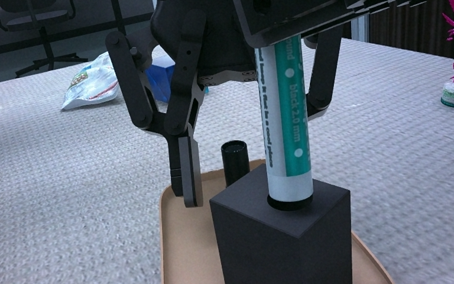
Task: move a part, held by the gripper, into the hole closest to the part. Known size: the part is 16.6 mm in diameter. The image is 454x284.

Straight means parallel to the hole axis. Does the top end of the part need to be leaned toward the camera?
Yes
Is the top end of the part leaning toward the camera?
No
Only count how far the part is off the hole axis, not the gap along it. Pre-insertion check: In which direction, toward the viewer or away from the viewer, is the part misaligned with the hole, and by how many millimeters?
Toward the viewer, 4 mm
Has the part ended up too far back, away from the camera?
No
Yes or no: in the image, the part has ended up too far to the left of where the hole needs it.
No
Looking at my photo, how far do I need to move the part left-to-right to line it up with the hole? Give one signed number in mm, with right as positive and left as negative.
-1 mm
